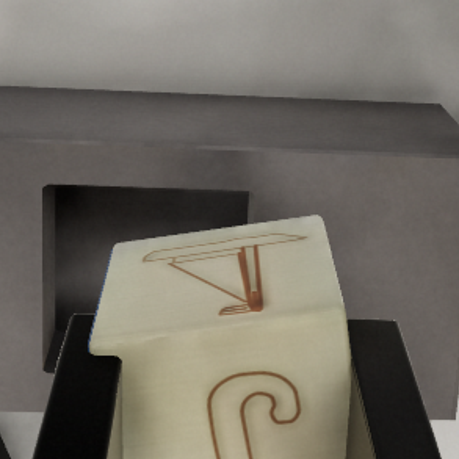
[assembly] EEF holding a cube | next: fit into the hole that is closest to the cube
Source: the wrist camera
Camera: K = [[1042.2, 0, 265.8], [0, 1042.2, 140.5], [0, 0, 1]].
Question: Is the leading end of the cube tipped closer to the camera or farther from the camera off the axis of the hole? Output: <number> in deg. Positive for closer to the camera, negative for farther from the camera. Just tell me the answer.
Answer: +1
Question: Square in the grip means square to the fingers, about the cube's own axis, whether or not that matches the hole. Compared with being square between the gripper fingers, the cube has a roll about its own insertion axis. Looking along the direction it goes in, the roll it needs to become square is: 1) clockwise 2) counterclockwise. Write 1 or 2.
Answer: 1
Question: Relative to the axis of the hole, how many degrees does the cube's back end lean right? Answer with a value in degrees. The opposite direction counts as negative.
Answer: -1
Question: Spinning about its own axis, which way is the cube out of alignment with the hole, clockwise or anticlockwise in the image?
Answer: It's out anticlockwise.
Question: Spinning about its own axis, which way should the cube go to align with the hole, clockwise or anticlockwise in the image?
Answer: It should go clockwise.
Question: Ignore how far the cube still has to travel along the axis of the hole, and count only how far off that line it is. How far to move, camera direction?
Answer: 0.8 mm away from the camera.
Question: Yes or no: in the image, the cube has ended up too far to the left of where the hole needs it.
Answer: No
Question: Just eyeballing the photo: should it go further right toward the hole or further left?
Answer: It should go further left.
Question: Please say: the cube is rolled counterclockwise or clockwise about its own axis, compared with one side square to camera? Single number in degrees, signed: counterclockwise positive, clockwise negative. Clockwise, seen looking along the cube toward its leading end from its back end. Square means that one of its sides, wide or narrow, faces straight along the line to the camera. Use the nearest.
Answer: +7
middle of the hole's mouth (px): [146, 284]
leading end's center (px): [231, 320]
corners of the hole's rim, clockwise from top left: [42, 183], [255, 191], [244, 377], [42, 373]
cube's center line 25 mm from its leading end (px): [233, 416]
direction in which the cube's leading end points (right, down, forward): [-0.04, -0.30, 0.95]
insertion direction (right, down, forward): [-0.06, -0.28, 0.96]
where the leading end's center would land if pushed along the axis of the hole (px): [229, 280]
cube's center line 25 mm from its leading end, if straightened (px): [237, 411]
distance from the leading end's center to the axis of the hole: 1.29 cm
